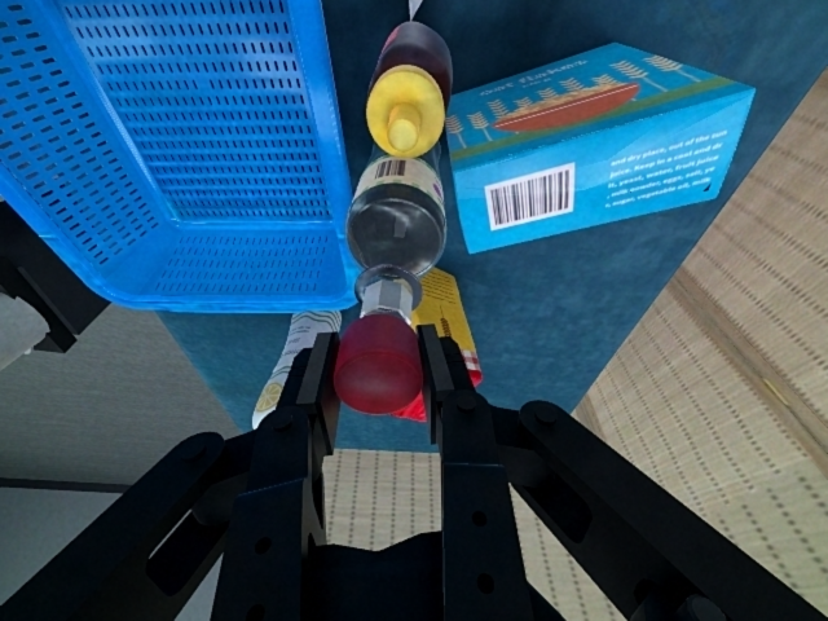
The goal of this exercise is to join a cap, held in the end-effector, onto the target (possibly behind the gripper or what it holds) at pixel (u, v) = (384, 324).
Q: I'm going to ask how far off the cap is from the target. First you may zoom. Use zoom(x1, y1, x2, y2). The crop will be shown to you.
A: zoom(260, 190, 490, 420)
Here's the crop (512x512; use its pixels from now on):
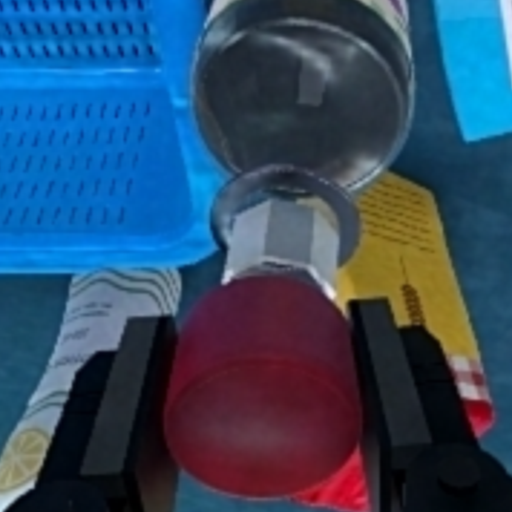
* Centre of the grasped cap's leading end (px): [266, 348]
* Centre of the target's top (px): [276, 298]
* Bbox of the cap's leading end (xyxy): [177, 275, 351, 414]
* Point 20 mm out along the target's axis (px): [266, 377]
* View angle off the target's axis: 47°
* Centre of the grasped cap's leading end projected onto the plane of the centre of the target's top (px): [278, 256]
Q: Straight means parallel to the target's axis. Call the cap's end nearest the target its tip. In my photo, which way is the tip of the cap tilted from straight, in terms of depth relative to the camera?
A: Away from the camera
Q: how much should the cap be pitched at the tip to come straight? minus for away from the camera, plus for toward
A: +14°
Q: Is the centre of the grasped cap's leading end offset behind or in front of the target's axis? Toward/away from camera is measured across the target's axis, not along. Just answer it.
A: In front
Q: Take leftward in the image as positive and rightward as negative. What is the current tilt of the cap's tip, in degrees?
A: 4°
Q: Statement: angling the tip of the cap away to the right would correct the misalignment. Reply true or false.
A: true
